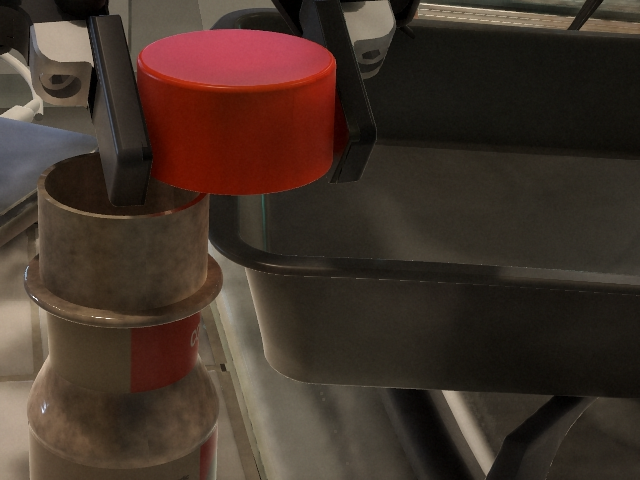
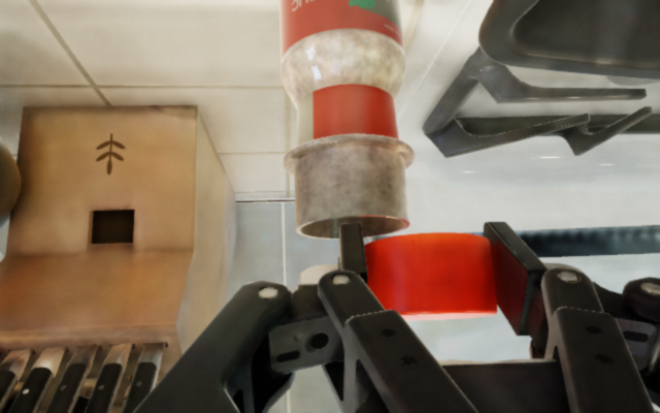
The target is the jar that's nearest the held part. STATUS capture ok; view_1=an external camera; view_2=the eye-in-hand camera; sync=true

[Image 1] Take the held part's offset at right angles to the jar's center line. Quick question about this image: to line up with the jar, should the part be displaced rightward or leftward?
It should be displaced leftward.
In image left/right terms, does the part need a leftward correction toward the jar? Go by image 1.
Yes
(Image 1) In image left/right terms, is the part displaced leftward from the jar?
No
